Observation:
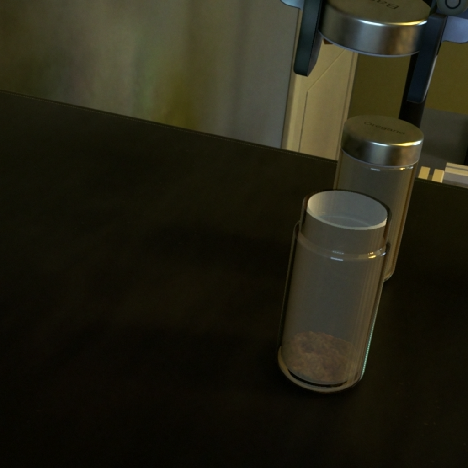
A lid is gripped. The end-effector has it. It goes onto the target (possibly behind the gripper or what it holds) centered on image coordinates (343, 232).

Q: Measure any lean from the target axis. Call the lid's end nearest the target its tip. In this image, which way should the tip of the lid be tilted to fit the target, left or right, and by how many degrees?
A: Right, 2.0 degrees
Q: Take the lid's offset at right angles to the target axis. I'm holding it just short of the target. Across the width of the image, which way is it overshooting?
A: To the left.
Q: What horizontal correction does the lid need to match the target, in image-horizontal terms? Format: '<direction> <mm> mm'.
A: right 3.1 mm
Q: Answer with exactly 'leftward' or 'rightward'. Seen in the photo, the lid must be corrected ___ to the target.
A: rightward
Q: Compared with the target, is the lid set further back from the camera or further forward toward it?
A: Further back
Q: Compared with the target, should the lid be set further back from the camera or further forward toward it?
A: Further forward
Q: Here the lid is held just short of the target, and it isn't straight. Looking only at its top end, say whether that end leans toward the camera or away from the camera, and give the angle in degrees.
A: Toward the camera, 6.4°
